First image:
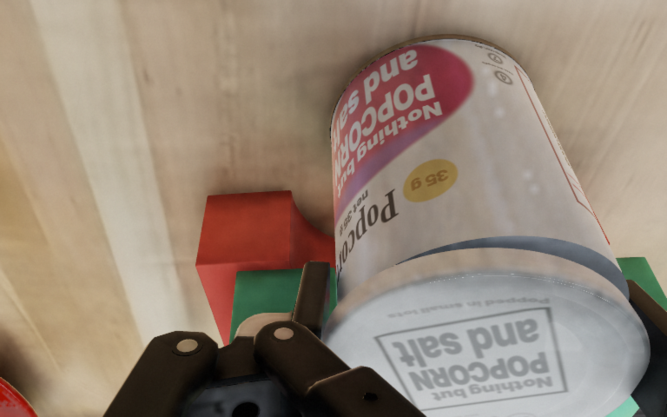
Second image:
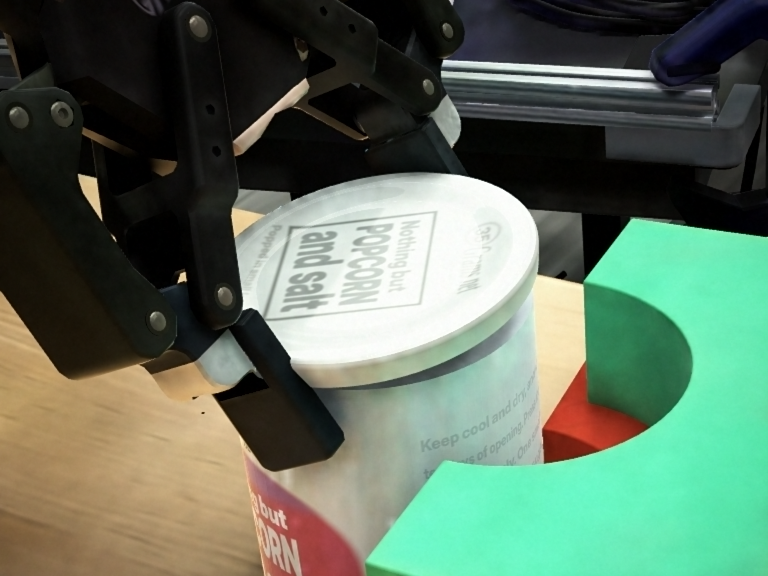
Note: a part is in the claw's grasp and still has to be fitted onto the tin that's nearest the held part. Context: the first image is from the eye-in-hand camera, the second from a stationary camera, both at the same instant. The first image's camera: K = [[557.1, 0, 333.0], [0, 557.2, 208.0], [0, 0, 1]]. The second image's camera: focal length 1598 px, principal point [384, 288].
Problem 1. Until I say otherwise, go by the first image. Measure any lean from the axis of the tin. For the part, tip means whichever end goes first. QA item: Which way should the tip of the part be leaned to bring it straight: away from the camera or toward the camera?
The tip should be leaned 5° toward the camera.

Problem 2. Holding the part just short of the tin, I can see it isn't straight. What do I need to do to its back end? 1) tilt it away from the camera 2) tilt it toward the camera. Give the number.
1

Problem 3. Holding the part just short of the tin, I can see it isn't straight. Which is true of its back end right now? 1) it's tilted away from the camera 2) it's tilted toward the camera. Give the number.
2

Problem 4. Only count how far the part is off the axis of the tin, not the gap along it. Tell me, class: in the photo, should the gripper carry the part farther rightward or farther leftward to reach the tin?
It should carry it farther rightward.

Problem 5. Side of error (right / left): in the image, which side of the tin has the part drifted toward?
Left

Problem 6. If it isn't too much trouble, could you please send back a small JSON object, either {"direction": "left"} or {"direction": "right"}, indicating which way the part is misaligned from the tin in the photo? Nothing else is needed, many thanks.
{"direction": "left"}

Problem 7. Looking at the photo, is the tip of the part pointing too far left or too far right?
It's pointing too far right.

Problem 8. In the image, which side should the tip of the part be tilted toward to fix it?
Left
